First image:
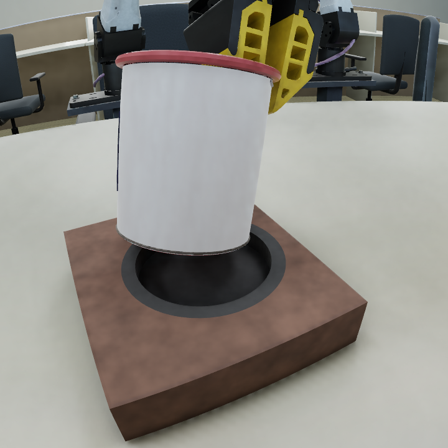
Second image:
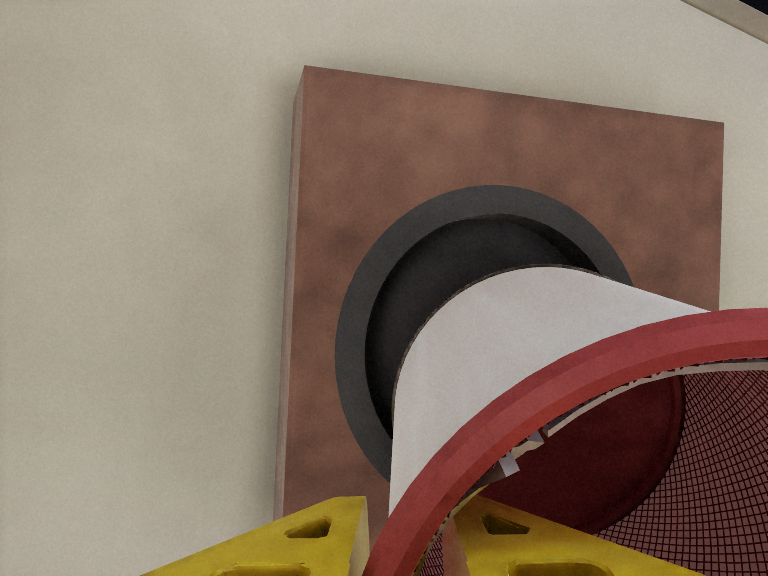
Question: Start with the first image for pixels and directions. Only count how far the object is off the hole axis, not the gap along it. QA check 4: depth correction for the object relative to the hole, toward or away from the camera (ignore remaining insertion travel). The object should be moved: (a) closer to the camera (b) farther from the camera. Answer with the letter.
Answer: a
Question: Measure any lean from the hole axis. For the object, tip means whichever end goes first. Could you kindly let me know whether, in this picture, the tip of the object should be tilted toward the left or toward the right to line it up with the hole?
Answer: The tip should be tilted toward the right.
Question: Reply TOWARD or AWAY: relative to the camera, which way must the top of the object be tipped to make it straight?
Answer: TOWARD
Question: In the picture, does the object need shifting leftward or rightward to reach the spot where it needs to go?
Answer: It needs shifting rightward.
